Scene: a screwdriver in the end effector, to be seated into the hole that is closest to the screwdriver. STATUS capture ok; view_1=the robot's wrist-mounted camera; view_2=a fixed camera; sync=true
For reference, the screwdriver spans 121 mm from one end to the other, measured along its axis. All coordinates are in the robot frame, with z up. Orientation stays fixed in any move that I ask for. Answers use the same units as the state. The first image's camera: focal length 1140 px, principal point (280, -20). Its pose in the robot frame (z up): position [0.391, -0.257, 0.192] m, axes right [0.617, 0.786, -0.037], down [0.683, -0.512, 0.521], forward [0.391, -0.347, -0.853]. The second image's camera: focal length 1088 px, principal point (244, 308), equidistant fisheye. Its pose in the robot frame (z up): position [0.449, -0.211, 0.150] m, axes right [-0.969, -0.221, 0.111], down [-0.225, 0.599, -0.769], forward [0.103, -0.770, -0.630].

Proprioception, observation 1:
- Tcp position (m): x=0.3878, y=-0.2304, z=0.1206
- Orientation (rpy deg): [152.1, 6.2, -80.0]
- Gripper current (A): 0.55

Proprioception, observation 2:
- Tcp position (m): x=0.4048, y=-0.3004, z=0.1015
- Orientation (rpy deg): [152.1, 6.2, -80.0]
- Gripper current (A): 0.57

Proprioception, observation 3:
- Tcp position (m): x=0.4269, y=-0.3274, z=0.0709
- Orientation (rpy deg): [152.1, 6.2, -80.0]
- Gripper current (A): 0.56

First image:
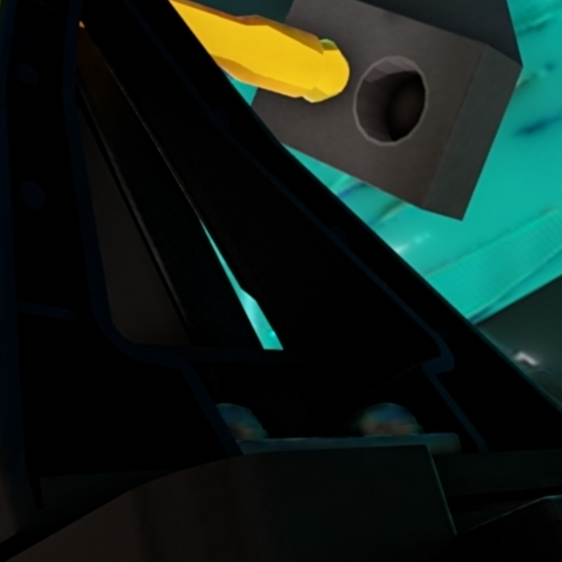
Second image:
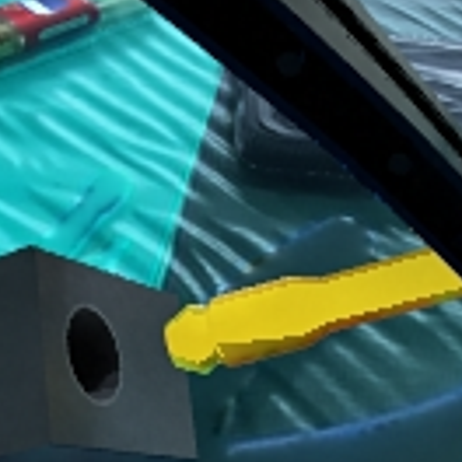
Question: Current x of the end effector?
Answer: 0.4269 m
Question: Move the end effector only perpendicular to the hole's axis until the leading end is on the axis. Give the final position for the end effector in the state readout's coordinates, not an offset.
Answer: x=0.4289, y=-0.3245, z=0.0739
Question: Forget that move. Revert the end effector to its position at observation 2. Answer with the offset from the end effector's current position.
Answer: x=-0.0221, y=0.0270, z=0.0306
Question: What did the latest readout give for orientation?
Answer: [152.1, 6.2, -80.0]
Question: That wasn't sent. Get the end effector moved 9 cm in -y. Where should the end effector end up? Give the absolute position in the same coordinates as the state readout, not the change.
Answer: x=0.4269, y=-0.4174, z=0.0709
